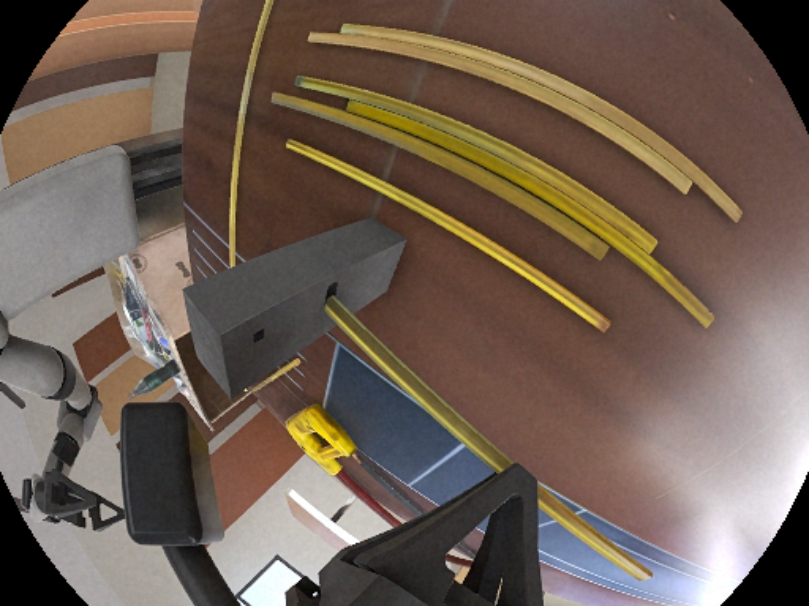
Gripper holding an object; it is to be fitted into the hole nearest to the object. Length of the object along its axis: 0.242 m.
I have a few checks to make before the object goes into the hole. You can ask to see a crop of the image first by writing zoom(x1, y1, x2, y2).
zoom(290, 230, 450, 390)
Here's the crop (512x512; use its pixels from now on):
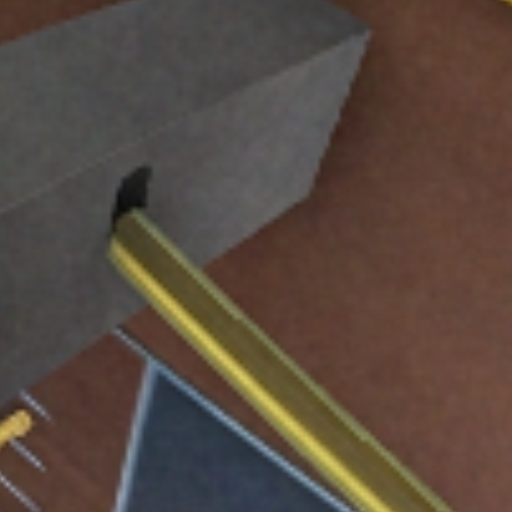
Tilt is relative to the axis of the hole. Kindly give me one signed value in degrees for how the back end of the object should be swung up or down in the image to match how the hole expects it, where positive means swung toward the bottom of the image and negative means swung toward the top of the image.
-7°
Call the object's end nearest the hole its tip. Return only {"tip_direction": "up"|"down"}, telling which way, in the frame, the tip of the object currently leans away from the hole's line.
{"tip_direction": "up"}
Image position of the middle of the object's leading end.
(123, 234)
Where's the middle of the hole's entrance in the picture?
(130, 202)
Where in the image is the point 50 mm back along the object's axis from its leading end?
(360, 470)
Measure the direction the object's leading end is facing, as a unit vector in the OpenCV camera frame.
[-0.72, -0.64, 0.27]
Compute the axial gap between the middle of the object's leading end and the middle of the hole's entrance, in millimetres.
1.3 mm
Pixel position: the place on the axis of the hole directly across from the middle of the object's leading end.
(136, 207)
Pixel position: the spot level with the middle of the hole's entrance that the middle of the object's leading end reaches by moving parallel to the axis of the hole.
(117, 229)
